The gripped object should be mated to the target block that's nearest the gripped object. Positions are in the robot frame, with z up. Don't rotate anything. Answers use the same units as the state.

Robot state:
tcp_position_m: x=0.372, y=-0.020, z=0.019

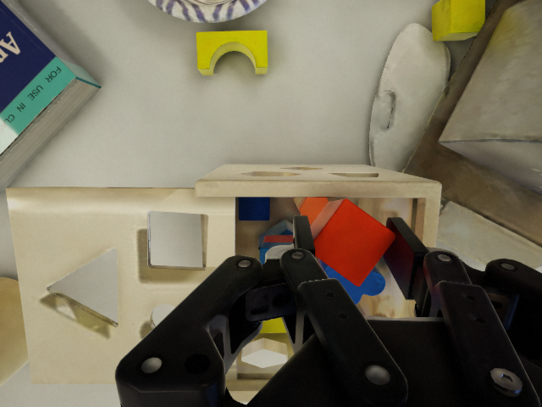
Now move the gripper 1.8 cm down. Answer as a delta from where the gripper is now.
x=0.000, y=0.000, z=-0.018
